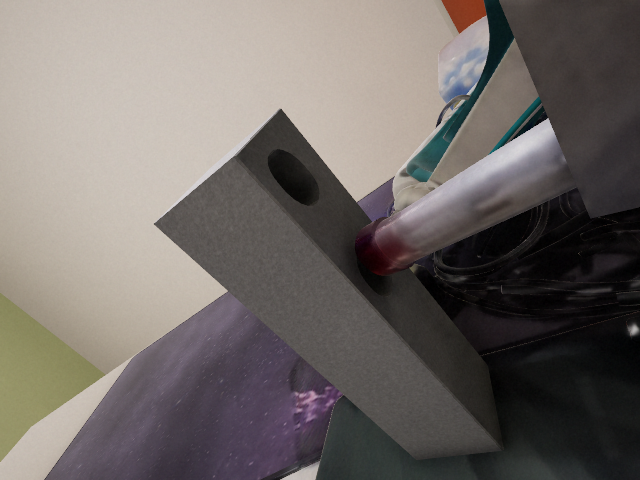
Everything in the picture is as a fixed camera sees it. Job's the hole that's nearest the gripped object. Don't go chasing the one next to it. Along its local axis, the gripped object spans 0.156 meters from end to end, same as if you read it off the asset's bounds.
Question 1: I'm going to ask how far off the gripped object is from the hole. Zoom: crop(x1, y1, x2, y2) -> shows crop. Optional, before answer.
crop(270, 70, 580, 380)
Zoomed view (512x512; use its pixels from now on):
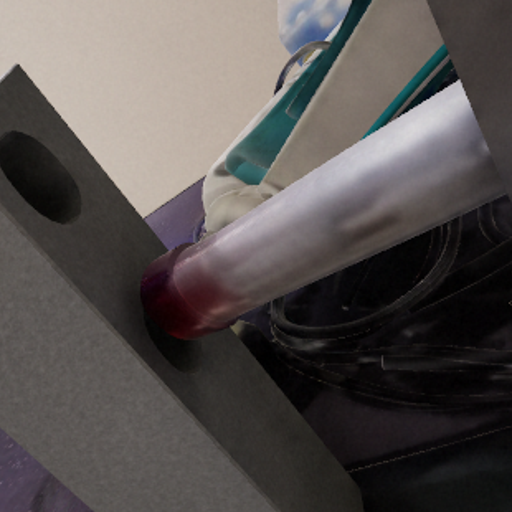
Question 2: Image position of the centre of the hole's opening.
(174, 331)
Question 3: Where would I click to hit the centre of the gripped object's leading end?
(177, 299)
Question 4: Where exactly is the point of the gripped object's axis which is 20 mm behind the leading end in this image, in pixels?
(278, 247)
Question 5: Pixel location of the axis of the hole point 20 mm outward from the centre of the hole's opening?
(284, 282)
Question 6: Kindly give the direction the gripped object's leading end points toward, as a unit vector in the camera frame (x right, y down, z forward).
[-0.57, 0.38, 0.72]
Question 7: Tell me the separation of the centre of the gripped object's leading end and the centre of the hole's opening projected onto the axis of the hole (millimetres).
4.3 mm
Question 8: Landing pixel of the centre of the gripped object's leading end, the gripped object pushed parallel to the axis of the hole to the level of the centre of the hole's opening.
(156, 310)
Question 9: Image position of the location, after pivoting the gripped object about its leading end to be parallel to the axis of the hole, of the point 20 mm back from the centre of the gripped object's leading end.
(293, 244)
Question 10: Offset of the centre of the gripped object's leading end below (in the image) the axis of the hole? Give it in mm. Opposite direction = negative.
-4.5
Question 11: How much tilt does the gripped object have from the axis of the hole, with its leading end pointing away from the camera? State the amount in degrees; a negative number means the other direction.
17
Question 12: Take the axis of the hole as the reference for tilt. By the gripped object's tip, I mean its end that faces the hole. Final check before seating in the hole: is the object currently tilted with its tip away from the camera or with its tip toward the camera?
It is tilted with its tip 17° away from the camera.
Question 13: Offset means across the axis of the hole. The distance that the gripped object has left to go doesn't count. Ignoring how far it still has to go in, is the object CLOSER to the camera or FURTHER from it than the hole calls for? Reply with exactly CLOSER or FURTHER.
CLOSER
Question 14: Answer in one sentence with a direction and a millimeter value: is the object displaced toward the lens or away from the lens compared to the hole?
It is displaced 2.9 mm toward the lens.
